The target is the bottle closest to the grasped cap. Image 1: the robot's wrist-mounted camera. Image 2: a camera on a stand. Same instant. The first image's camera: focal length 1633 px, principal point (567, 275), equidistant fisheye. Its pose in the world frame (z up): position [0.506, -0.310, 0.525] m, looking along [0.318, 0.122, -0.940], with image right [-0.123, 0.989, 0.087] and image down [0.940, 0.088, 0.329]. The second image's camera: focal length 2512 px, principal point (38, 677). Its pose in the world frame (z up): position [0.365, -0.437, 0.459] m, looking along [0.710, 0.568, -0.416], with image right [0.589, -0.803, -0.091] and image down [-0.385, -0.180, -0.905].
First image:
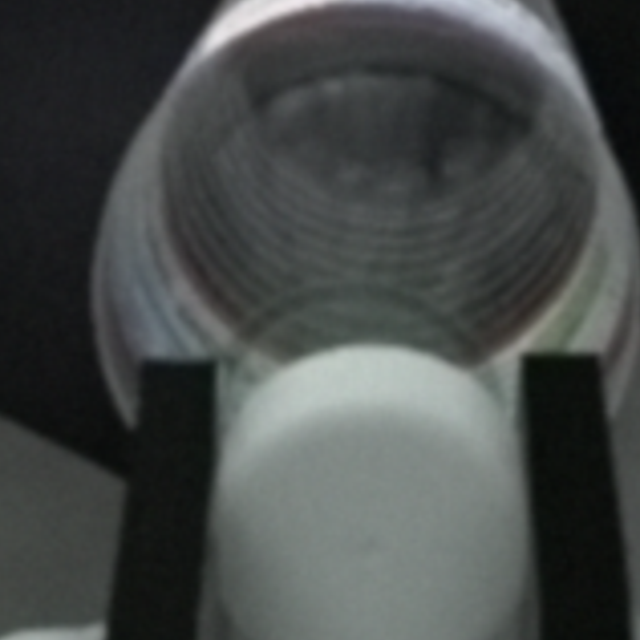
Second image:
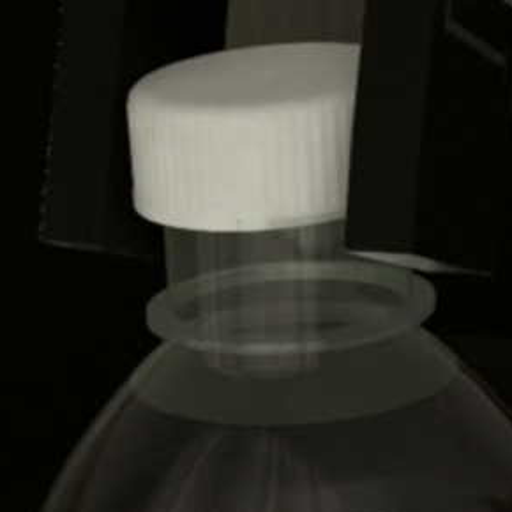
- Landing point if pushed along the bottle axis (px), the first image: (374, 445)
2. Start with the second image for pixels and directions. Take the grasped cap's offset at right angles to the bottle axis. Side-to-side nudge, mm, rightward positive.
0.9 mm
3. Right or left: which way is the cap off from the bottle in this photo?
It's off to the left.
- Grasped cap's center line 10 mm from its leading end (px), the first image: (371, 547)
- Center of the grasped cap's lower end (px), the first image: (372, 495)
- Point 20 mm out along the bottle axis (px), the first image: (346, 530)
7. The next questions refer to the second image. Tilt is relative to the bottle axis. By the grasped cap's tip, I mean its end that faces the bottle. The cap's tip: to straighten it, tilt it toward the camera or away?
Toward, by 2°.
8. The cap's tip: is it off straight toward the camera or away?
Away, by 2°.
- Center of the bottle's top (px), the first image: (353, 428)
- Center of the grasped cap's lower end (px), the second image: (274, 188)
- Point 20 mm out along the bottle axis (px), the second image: (279, 93)
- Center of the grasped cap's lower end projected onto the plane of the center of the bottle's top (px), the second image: (280, 290)
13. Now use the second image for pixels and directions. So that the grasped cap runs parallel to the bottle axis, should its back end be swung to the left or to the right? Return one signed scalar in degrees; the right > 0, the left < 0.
1
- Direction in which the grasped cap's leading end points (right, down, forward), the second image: [0.12, 0.89, 0.44]
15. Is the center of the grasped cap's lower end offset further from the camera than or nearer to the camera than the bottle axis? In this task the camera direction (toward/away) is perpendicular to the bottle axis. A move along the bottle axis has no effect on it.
Further
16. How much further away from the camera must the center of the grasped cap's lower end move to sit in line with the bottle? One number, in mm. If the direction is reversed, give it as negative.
-2.4
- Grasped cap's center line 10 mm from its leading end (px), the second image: (266, 86)
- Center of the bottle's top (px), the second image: (289, 297)
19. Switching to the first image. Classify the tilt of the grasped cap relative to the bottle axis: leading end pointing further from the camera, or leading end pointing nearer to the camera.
Further
